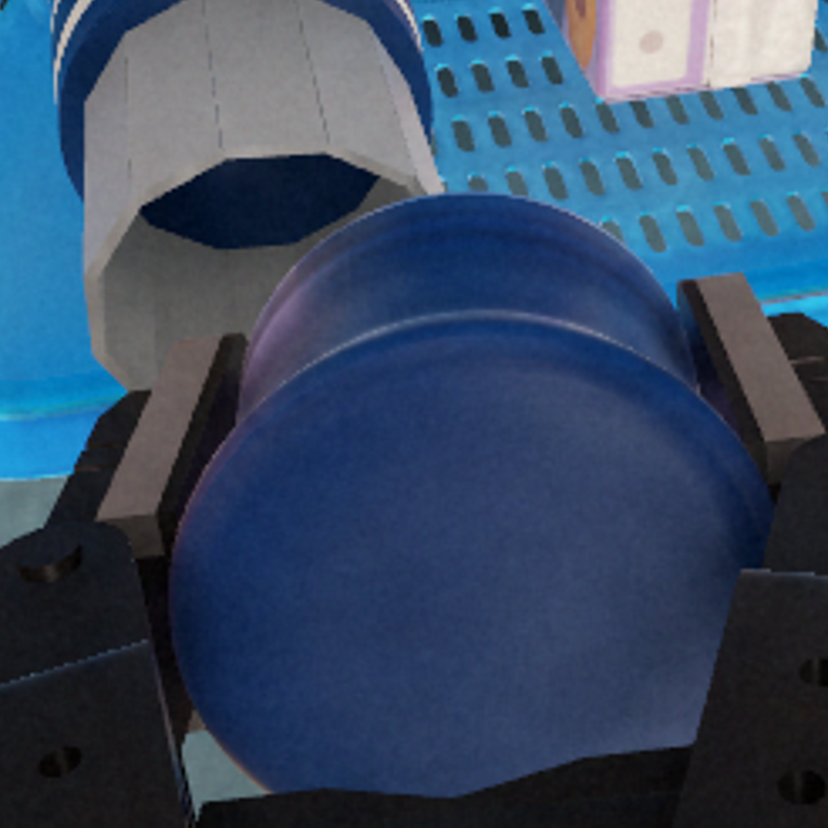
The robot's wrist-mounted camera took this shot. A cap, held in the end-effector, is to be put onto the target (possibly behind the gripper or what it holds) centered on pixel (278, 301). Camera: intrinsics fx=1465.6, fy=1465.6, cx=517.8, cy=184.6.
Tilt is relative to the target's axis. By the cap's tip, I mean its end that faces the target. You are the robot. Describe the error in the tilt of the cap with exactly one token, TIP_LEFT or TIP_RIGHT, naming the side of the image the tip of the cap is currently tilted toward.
TIP_RIGHT
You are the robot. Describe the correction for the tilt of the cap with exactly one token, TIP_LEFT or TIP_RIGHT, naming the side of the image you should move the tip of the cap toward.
TIP_LEFT
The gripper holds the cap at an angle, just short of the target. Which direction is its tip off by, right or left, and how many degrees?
Right, 7.5 degrees
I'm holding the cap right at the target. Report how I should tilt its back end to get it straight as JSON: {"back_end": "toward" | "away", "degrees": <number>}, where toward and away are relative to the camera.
{"back_end": "away", "degrees": 17.2}
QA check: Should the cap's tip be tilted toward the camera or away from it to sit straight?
The tip should be tilted 17.2° toward the camera.
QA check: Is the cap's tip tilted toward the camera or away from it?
The tip is tilted 17.2° away from the camera.
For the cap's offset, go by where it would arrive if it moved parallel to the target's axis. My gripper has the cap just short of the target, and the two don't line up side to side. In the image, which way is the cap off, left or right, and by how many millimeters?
Right, 16.9 mm
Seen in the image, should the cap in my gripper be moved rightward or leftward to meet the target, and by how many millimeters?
Leftward, 16.9 mm
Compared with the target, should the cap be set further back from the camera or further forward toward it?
Further forward
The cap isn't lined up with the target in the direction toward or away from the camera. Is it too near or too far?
Too far
